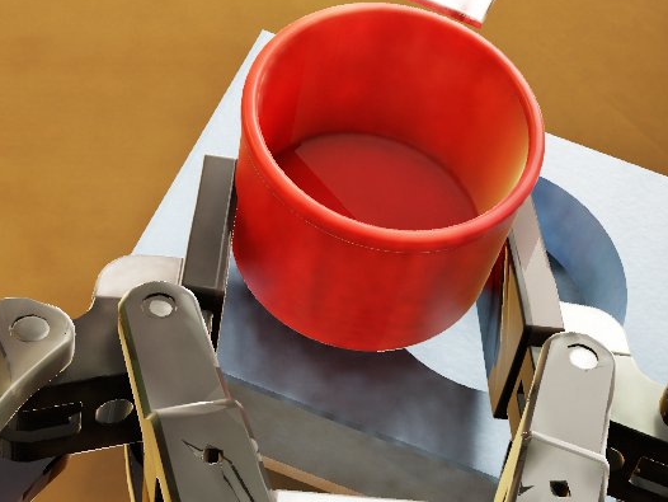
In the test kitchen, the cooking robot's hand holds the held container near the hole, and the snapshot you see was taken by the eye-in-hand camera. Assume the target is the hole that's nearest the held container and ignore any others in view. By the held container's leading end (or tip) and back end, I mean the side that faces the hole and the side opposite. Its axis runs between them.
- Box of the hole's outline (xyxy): [366, 161, 627, 394]
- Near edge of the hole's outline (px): (461, 384)
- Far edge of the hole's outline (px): (529, 171)
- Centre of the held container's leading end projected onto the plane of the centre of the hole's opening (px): (351, 271)
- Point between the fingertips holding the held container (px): (364, 206)
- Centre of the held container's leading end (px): (361, 233)

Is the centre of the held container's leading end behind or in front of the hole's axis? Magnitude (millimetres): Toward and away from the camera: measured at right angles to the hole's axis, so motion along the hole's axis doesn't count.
In front, 12.5 mm

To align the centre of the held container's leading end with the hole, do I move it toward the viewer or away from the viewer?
Away
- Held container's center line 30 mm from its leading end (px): (390, 135)
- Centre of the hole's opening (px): (498, 269)
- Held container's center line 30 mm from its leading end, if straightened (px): (388, 135)
